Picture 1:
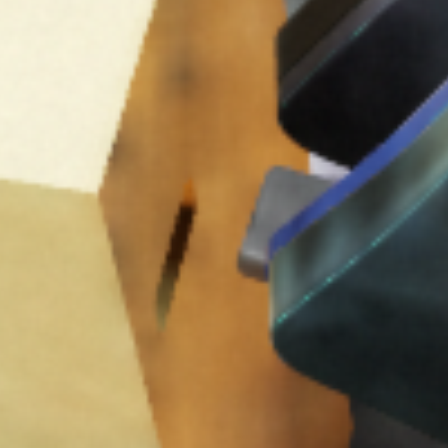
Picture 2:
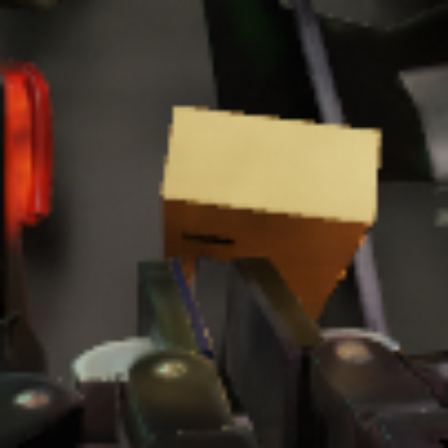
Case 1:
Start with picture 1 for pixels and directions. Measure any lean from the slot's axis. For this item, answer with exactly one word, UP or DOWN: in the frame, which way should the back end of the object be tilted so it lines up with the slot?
UP

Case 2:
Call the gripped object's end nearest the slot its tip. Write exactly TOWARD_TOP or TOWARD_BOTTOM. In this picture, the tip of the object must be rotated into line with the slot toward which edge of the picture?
TOWARD_BOTTOM

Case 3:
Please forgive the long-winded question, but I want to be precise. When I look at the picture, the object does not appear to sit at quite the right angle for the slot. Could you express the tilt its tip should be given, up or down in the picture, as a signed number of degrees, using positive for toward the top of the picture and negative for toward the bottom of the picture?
-9°

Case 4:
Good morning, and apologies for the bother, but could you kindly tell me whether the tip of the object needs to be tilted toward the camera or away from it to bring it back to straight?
Away

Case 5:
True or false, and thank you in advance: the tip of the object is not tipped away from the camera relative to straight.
True

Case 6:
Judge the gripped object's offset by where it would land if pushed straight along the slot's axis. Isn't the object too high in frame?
Yes
